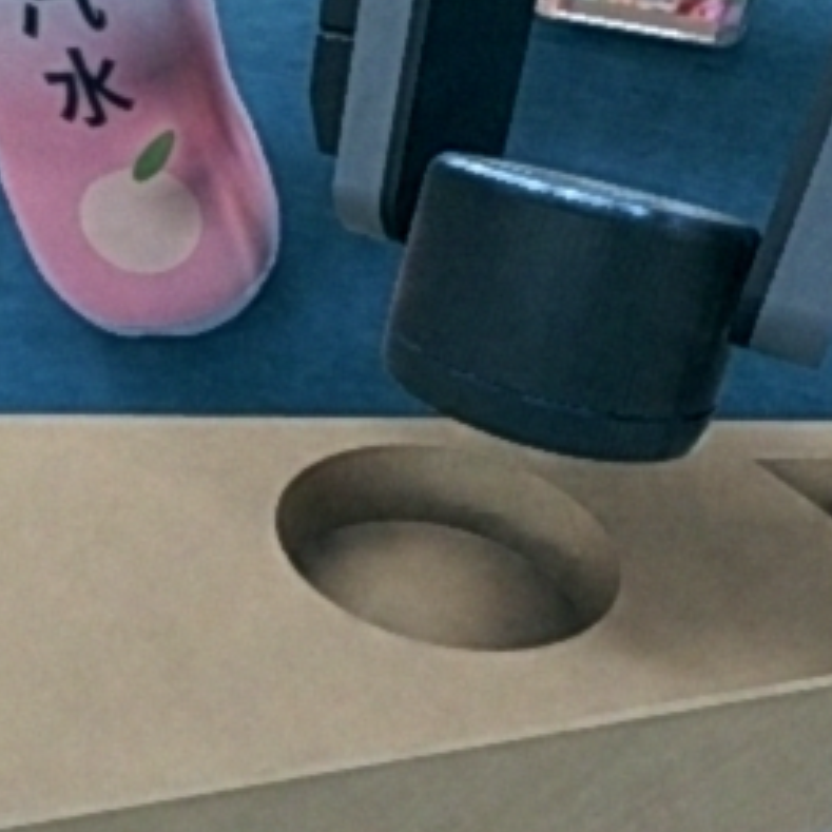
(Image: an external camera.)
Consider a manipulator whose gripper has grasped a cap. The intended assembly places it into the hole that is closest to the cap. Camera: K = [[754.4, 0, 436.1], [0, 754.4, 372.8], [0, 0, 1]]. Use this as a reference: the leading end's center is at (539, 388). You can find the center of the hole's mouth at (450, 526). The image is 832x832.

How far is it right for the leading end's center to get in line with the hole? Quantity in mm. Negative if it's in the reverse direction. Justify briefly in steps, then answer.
Leading end at (539, 388), hole at (450, 526)
Gap along the axis ≈ 18.0 mm
Pushed straight in, it lands at (500, 547)
Its miss has a component of 53.2 px right
Scale that way ≈ 9.62 px/mm
Offset = 53.2 / 9.62 = 5.5 mm
Answer: -5.5
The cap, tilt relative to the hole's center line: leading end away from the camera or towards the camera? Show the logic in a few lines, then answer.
Leading end at (539, 388)
10 mm back along its center line: (567, 286)
If it were straight, that would be at (564, 287)
The difference has a component of 1.2 px away from the camera
At about 2.52 px/mm, that's 1.2 / 2.52 = 0.5 mm
Its tail end leans asin(0.5 / 10) = 3° that way, so its leading end points towards the camera
Answer: Towards
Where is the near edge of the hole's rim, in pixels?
(416, 640)
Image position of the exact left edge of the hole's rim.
(286, 485)
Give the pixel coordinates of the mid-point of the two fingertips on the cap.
(598, 209)
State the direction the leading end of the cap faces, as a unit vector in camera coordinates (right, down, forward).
[-0.21, 0.92, 0.32]
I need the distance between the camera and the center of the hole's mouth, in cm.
8.1 cm
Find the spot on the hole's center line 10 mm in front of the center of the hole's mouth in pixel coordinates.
(468, 443)
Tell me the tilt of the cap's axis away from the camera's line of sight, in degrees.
72°
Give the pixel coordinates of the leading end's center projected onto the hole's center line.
(484, 370)
